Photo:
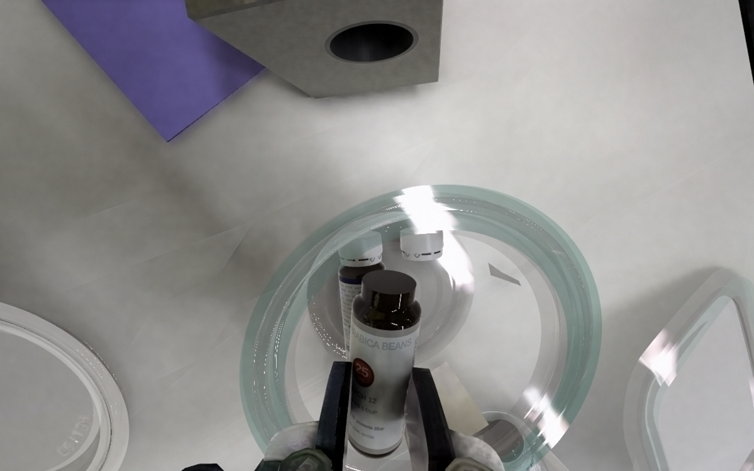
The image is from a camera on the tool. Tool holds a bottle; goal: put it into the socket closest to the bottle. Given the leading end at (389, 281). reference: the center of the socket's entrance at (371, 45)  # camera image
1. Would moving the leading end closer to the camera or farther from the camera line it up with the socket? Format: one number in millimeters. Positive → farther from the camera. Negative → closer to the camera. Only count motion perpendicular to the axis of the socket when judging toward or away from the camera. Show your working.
Leading end at (389, 281), socket at (371, 45)
Gap along the axis ≈ 72.0 mm
Pushed straight in, it lands at (373, 32)
Its miss has a component of 12.0 px closer to the camera
Scale that way ≈ 1.61 px/mm
Offset = 12.0 / 1.61 = 7.5 mm
Final answer: 7.5
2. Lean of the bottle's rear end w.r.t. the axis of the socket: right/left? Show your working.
Leading end at (389, 281)
50 mm back along its center line: (377, 395)
If it were straight, that would be at (397, 406)
The difference has a component of 18.7 px left
At about 2.6 px/mm, that's 18.7 / 2.6 = 7.2 mm
Its rear end leans asin(7.2 / 50) = 8° that way, so its leading end points right
Final answer: left
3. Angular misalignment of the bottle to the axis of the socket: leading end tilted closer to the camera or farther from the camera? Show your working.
If it were straight, the bottle would be seen about 110° from end-on
It's seen about 116° from end-on
Its rear end leans 116 - 110 = 6° farther from the camera, so its leading end points closer to the camera
Final answer: closer
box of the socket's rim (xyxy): [330, 23, 413, 61]
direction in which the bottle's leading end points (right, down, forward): [0.07, -0.94, -0.35]
